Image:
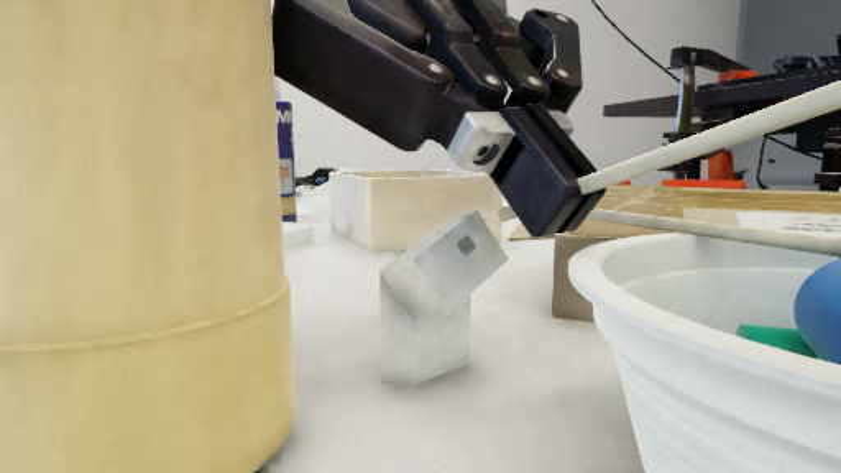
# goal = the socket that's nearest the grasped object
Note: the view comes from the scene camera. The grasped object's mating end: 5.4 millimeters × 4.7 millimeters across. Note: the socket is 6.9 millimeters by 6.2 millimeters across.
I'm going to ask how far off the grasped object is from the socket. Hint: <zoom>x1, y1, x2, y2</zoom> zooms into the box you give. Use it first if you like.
<zoom>380, 120, 550, 290</zoom>
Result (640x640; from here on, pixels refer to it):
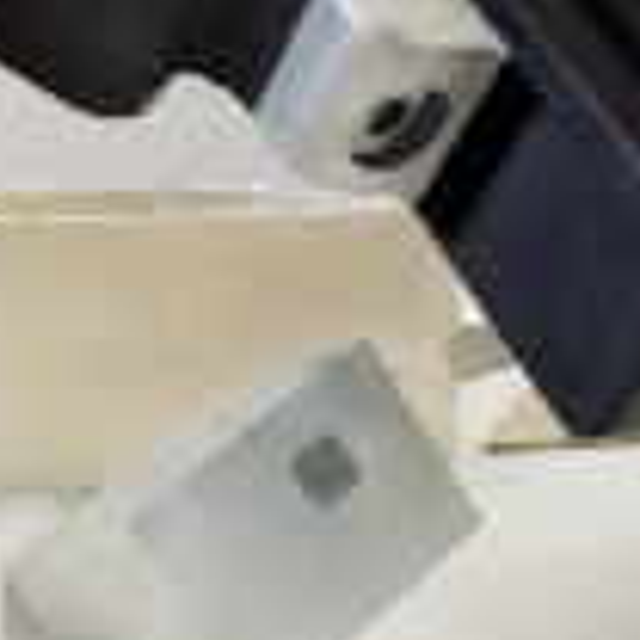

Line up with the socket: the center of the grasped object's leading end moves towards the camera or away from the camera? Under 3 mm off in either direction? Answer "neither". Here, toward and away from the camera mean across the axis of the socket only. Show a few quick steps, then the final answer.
Leading end at [466, 353], socket at [325, 471]
Gap along the axis ≈ 18.4 mm
Pushed straight in, it lands at [350, 398]
Its miss has a component of 48.4 px away from the camera
Scale that way ≈ 8.29 px/mm
Offset = 48.4 / 8.29 = 5.8 mm
Answer: Towards

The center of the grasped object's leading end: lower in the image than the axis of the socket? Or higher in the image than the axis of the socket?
Higher

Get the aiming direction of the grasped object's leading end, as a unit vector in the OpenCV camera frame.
[-0.49, 0.19, 0.85]

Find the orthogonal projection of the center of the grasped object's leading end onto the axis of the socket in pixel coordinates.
[441, 431]
